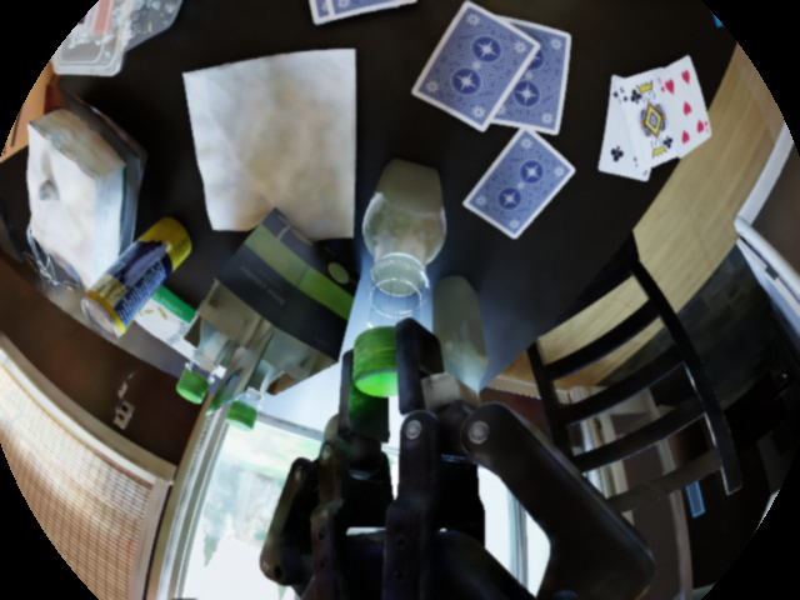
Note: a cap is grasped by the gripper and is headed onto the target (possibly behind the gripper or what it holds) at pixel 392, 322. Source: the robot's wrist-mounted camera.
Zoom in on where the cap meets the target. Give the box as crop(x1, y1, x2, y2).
crop(310, 280, 440, 410)
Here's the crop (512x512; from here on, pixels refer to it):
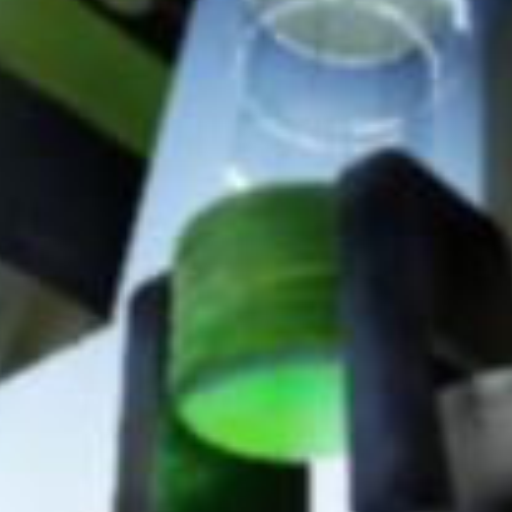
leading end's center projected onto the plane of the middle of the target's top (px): (302, 230)
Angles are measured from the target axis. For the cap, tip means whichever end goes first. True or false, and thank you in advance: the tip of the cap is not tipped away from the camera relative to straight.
True
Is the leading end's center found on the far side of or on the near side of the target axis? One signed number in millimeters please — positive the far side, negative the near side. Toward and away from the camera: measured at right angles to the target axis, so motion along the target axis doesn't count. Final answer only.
9.9
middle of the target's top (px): (326, 168)
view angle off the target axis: 47°
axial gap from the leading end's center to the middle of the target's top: 3.5 mm
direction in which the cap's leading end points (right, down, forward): [-0.06, -0.72, 0.69]
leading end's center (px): (298, 256)
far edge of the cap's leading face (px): (289, 322)
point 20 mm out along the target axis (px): (305, 335)
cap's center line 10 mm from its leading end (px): (301, 340)
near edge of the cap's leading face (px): (309, 177)
